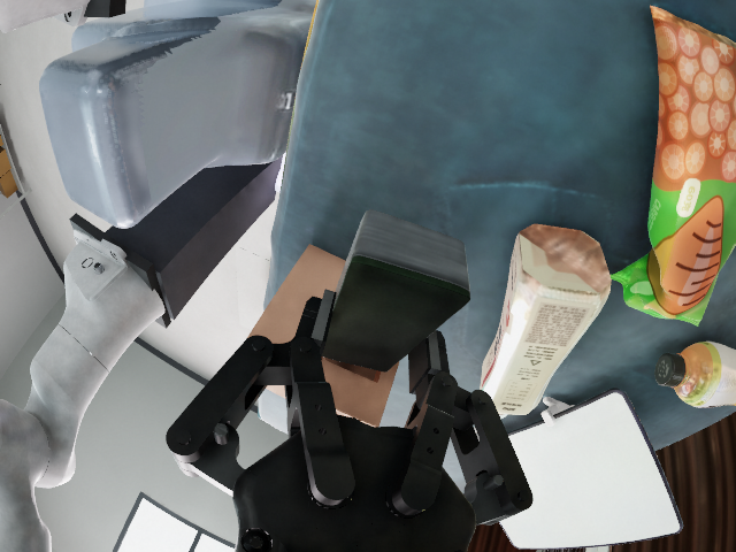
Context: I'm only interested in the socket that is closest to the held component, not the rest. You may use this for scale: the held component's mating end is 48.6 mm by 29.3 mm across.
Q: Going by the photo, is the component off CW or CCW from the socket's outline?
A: It's off 10° CCW.

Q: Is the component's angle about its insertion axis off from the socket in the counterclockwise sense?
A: Yes.

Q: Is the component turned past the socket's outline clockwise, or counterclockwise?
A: counterclockwise

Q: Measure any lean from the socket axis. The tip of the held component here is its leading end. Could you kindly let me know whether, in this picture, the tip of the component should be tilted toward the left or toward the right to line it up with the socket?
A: The tip should be tilted toward the left.

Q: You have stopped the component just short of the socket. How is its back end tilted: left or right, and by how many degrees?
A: Left, 4°

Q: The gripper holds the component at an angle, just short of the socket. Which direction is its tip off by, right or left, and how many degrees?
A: Right, 4 degrees

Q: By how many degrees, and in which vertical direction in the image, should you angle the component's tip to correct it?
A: 7° down
